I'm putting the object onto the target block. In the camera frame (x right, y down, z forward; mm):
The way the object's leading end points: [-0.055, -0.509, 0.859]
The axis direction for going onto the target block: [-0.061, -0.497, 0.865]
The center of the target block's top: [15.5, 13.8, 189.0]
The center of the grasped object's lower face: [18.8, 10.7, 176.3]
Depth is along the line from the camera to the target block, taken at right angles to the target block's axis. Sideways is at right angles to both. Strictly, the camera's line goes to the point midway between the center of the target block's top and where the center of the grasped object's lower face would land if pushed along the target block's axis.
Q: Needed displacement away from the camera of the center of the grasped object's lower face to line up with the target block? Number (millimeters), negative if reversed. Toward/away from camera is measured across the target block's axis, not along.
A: 8
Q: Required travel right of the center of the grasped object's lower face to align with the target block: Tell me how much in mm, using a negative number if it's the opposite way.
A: -5
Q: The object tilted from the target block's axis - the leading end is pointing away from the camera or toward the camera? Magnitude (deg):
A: toward, 0.6 degrees
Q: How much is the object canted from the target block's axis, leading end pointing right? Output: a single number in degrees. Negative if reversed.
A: 0.6
